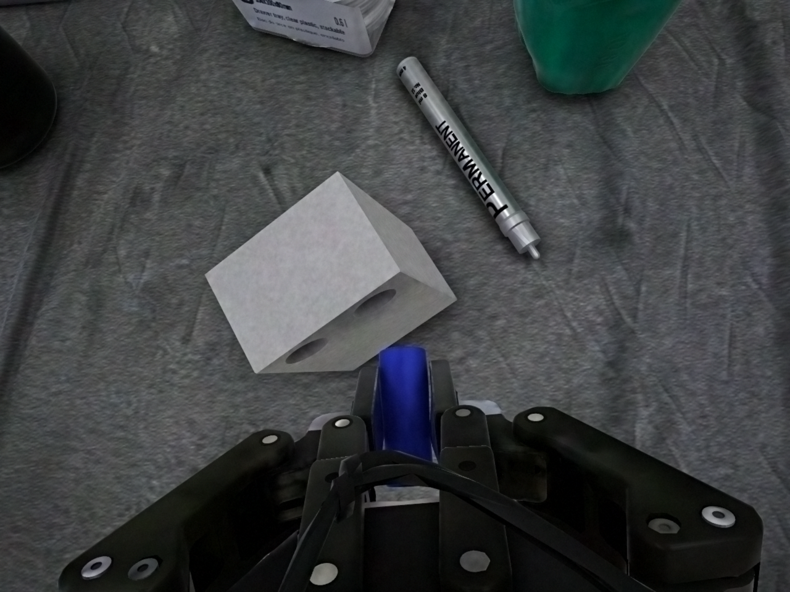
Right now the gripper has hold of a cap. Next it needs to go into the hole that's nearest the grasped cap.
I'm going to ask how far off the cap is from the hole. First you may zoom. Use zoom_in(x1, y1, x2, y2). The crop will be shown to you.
zoom_in(250, 210, 600, 560)
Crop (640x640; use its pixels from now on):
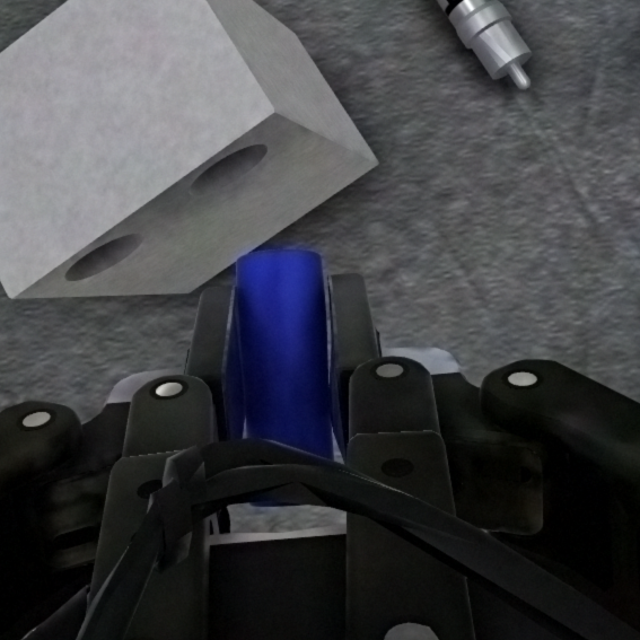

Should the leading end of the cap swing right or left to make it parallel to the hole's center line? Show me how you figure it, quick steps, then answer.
Leading end at (278,256)
30 mm back along its center line: (288,416)
If it were straight, that would be at (361,393)
The difference has a component of 74.4 px left
At about 5.42 px/mm, that's 74.4 / 5.42 = 13.7 mm
Its back end leans asin(13.7 / 30) = 27° that way, so its leading end points right
So: left

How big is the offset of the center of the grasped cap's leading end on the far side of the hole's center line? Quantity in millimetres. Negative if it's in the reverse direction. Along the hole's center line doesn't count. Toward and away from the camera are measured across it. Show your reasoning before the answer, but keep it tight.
Leading end at (278,256), hole at (228,170)
Gap along the axis ≈ 20.0 mm
Pushed straight in, it lands at (227,170)
Its miss has a component of 0.3 px towards the camera
Scale that way ≈ 1.4 px/mm
Offset = 0.3 / 1.4 = 0.2 mm
So: -0.2

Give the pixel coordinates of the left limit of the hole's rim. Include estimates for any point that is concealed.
(189,193)

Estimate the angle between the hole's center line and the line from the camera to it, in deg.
74°

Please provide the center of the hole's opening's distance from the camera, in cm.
20.2 cm
